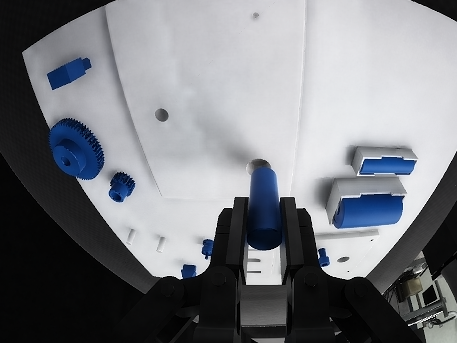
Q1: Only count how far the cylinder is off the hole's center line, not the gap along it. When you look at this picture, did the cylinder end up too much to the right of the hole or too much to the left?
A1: right
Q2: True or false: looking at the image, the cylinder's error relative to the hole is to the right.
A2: True
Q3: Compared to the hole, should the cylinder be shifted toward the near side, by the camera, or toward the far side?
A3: Toward the far side, 4.8 mm.
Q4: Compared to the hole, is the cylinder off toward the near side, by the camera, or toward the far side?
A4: Toward the near side, 4.8 mm.
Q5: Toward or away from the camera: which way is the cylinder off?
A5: Toward the camera
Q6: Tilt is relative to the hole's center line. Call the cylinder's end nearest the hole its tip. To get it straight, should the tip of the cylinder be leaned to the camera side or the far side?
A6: Lean it 8.0° to the camera side.
